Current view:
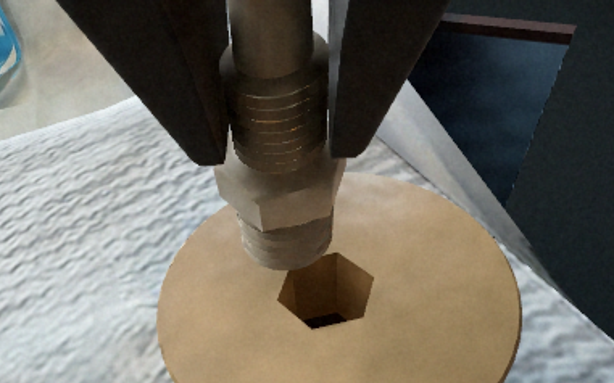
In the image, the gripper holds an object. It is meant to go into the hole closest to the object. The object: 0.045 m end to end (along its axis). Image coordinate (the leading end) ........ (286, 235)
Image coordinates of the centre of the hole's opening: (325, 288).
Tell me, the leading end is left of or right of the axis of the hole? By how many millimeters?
left, 5.6 mm
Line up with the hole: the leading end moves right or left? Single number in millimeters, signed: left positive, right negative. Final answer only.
-5.6
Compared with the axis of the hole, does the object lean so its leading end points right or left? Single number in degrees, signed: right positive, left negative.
-2
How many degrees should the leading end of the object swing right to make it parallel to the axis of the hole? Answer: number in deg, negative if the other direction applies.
+2
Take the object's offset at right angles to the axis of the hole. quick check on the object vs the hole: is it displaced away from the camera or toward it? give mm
toward the camera, 2.1 mm
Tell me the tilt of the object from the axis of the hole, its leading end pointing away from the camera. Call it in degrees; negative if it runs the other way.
+6
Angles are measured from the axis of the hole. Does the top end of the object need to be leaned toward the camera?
No
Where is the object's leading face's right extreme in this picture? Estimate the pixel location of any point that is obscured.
(332, 231)
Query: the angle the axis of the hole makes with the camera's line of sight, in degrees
37°
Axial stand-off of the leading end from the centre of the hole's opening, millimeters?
16.9 mm
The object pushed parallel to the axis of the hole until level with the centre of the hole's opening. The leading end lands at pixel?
(294, 300)
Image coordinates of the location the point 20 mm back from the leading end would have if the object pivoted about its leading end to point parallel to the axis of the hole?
(272, 116)
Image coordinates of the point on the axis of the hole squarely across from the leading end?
(323, 221)
